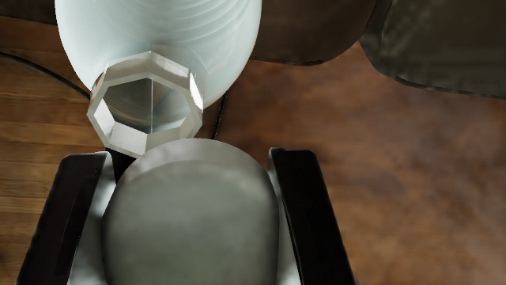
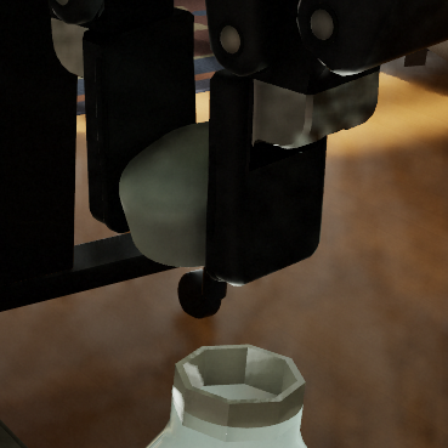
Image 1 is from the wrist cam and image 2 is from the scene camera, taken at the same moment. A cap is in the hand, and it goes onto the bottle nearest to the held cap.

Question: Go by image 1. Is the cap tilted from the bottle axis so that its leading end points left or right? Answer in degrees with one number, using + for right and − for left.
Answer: 2.9
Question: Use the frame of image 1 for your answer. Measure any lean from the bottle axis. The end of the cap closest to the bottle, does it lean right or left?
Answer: It leans right.
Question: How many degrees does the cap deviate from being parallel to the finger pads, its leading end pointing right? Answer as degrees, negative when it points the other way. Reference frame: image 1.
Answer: 0.3
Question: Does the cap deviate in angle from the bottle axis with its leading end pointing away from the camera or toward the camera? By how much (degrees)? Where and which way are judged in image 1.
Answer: away, 21.7°
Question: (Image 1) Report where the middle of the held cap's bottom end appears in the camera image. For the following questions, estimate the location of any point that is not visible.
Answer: (196, 217)
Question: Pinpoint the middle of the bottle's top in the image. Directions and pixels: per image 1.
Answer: (145, 120)
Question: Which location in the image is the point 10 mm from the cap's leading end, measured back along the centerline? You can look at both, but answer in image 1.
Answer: (195, 248)
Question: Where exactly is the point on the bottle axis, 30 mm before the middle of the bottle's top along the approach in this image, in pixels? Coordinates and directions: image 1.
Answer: (131, 228)
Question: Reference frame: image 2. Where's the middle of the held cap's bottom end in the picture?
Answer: (209, 216)
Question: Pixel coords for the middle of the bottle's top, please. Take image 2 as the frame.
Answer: (239, 372)
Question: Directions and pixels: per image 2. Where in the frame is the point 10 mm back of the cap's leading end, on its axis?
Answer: (198, 173)
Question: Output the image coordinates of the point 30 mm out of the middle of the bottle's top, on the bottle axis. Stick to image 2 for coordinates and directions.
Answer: (253, 225)
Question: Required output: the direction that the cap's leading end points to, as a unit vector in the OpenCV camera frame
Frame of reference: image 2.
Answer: [0.32, 0.69, 0.65]
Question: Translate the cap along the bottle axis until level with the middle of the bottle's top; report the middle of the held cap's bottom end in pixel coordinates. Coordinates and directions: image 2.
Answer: (199, 351)
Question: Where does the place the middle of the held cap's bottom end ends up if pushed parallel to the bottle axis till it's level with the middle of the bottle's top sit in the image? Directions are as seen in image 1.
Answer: (196, 118)
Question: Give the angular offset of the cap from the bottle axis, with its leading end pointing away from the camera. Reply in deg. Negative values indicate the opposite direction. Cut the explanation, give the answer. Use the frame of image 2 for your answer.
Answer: 16.2
